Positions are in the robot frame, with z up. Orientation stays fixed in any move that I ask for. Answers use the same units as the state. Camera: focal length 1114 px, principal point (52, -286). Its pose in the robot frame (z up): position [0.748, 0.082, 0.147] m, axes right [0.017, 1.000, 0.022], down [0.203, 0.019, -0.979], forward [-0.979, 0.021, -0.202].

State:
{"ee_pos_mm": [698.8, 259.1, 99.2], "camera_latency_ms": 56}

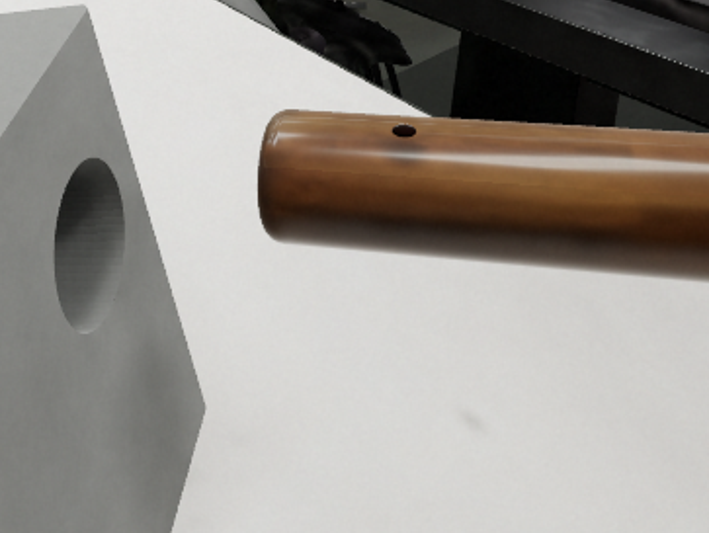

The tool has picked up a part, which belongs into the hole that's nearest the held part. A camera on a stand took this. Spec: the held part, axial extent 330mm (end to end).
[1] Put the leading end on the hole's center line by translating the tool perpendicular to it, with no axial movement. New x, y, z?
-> [701.3, 260.3, 92.8]
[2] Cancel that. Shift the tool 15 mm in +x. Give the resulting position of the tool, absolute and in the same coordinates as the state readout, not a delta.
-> [713.8, 259.1, 99.2]
